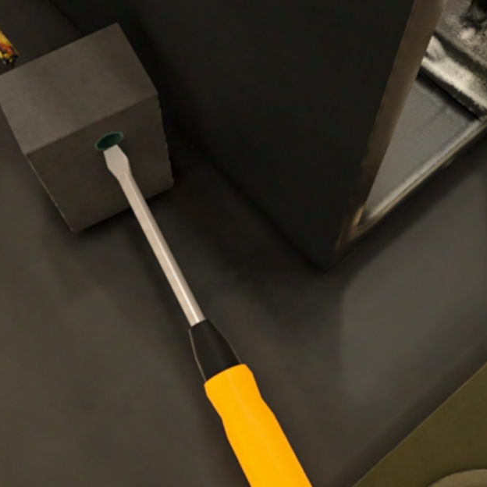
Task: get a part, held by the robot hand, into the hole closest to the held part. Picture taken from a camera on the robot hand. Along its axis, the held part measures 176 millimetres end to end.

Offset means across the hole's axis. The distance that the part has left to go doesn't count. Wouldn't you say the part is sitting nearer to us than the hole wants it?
No

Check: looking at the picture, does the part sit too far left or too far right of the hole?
Too far left

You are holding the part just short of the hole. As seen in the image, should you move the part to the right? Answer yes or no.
Yes

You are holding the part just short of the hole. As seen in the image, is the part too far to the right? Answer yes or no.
No

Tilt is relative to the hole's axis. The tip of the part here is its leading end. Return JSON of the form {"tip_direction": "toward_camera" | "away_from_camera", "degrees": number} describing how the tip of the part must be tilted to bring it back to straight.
{"tip_direction": "toward_camera", "degrees": 2}

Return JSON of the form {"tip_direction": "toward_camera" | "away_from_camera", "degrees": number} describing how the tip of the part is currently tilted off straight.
{"tip_direction": "away_from_camera", "degrees": 2}

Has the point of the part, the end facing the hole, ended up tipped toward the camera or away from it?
Away from it
